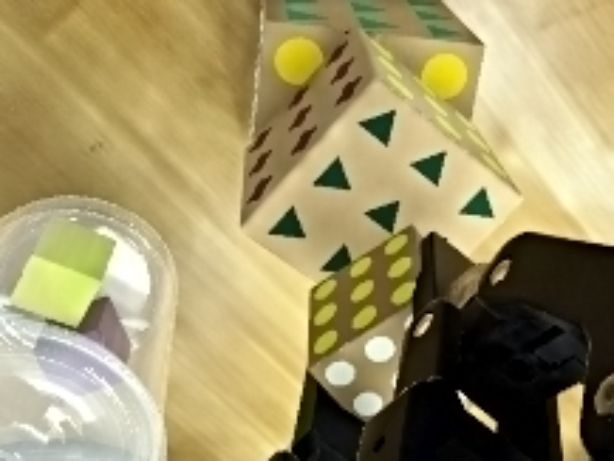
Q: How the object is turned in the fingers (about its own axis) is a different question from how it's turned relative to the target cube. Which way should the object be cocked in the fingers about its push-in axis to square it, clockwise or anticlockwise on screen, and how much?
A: anticlockwise, 14.0°
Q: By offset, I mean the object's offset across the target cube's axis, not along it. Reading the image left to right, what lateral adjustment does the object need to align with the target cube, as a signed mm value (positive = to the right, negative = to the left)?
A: +3.2 mm
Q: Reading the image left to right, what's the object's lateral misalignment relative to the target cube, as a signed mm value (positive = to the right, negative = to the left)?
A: -3.2 mm
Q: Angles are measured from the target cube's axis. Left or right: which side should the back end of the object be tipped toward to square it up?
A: Right
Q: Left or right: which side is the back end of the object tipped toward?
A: Left
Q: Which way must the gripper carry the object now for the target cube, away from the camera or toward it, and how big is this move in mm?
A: Toward the camera, 10.7 mm.
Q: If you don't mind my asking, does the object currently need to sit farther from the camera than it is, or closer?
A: closer
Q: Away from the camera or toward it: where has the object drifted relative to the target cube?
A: Away from it
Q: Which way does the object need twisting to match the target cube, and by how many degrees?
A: Counterclockwise, 13.2°
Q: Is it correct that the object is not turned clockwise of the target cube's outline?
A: No
